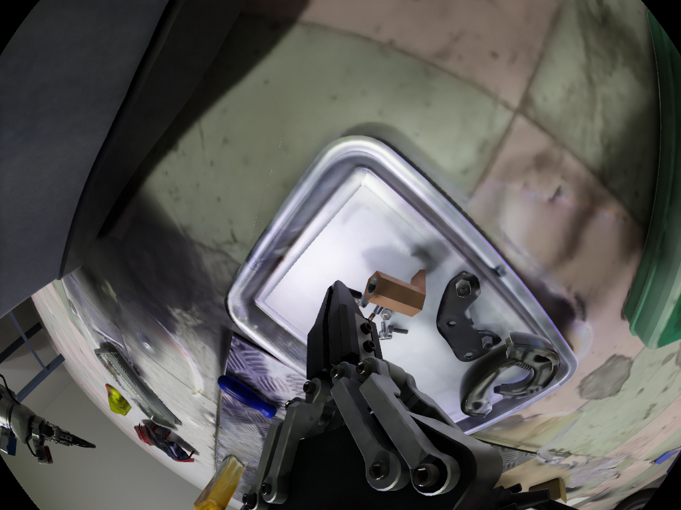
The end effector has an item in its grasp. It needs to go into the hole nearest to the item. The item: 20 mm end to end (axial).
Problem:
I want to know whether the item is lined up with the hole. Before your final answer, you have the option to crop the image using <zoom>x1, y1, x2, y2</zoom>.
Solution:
<zoom>300, 250, 400, 350</zoom>
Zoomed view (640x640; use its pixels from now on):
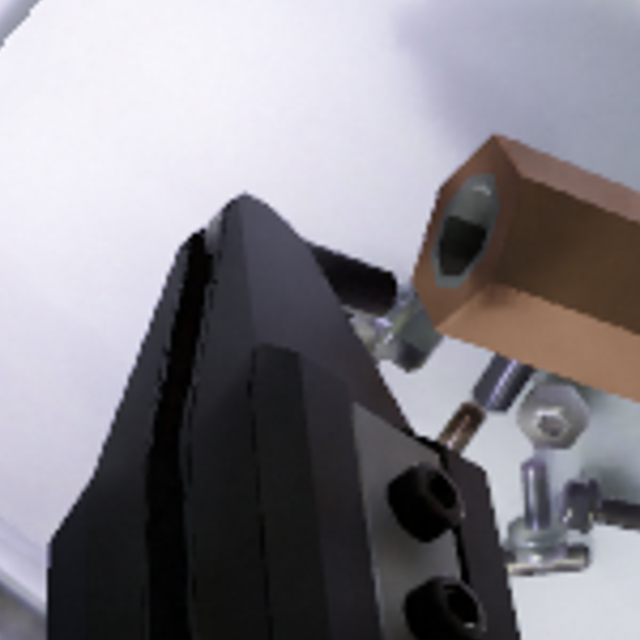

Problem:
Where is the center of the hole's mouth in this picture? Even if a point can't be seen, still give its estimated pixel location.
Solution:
(464, 230)

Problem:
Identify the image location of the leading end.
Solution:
(384, 295)

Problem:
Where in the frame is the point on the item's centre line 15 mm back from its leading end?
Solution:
(258, 248)

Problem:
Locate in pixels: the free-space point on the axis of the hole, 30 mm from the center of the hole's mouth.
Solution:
(175, 118)

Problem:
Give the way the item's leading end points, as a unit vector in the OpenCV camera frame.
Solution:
[0.79, 0.36, 0.49]

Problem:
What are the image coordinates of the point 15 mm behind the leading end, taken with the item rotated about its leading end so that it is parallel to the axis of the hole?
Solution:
(244, 243)

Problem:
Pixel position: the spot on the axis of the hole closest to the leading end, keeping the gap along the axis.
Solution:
(435, 219)

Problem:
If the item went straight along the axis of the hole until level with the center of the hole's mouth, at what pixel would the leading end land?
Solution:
(413, 305)

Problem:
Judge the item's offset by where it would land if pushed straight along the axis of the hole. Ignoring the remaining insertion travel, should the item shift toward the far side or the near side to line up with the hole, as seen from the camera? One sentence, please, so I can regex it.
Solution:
It should shift toward the near side.

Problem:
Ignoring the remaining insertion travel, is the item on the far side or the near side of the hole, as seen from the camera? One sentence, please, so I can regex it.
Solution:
It is on the far side.

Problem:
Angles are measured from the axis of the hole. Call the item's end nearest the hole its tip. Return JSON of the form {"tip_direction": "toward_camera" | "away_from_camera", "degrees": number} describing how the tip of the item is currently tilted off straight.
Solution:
{"tip_direction": "away_from_camera", "degrees": 12.5}
